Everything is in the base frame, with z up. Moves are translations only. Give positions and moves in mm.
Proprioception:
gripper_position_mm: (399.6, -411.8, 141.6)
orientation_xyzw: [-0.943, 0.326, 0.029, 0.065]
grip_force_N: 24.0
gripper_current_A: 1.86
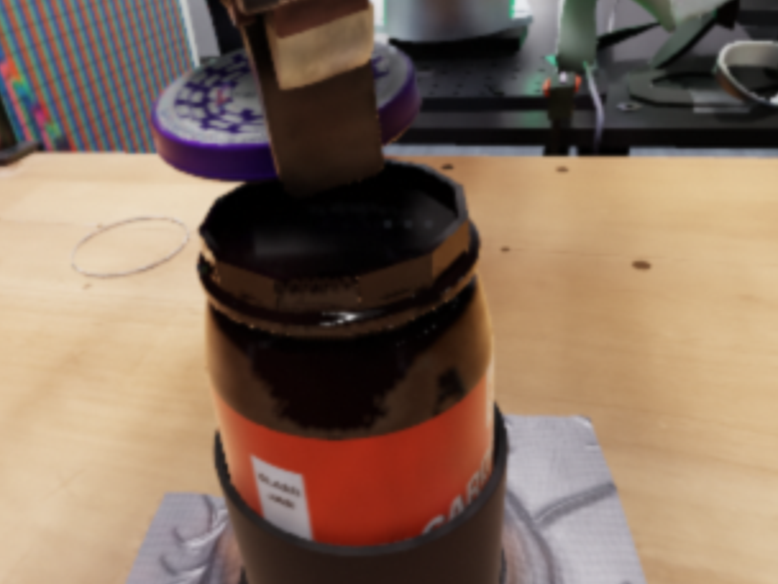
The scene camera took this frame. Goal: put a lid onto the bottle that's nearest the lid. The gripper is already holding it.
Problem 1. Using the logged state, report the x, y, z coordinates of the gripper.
(399.6, -411.8, 141.6)
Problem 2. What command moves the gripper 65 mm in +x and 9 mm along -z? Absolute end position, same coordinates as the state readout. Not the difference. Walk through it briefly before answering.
Now at (399.6, -411.8, 141.6)
Move by (65.0, 0.0, -9.0)
x: 399.6 + 65.0 = 464.6
y: -411.8 + 0.0 = -411.8
z: 141.6 - 9.0 = 132.6
Final answer: (464.6, -411.8, 132.6)
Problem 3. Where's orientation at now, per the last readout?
[-0.943, 0.326, 0.029, 0.065]
